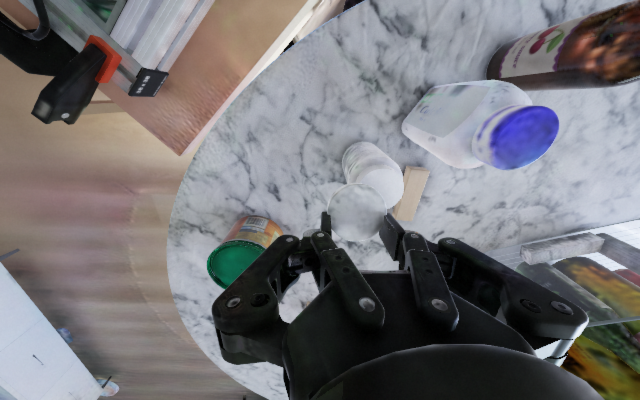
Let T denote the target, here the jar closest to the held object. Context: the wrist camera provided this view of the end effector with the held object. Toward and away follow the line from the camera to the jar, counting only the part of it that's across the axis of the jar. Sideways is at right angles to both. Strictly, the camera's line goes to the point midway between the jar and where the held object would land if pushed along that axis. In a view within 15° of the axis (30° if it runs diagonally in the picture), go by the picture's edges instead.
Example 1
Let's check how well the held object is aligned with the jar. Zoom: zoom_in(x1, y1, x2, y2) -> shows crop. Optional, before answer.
zoom_in(270, 140, 430, 300)
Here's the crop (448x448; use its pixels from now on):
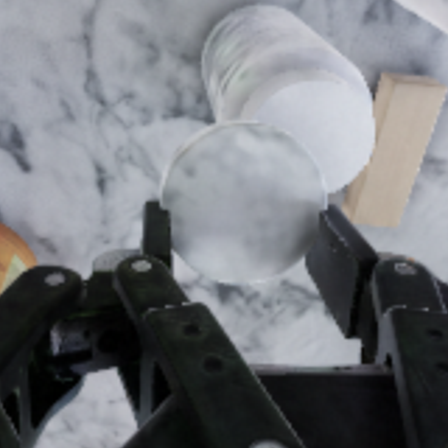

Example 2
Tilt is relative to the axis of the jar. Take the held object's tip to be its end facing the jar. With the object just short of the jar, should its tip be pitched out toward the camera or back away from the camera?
Out toward the camera

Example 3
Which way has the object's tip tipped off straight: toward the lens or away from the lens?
Away from the lens, by 16°.

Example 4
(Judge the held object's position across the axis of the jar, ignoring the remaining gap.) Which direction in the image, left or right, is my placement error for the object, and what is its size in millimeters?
Left, 26.7 mm

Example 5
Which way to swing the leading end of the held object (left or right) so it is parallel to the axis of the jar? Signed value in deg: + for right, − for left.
9

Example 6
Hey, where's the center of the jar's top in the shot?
[309, 142]

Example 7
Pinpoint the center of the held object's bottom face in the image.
[236, 196]

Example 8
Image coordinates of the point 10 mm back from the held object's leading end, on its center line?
[242, 202]

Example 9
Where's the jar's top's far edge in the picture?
[330, 193]

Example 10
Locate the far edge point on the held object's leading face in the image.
[270, 262]

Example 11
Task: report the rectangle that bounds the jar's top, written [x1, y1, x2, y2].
[243, 79, 375, 199]

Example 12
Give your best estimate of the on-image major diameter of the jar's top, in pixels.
135 px

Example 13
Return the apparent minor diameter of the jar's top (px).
114 px

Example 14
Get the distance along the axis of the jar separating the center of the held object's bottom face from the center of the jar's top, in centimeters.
1.38 cm

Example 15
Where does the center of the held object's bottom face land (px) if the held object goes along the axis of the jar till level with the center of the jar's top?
[230, 175]
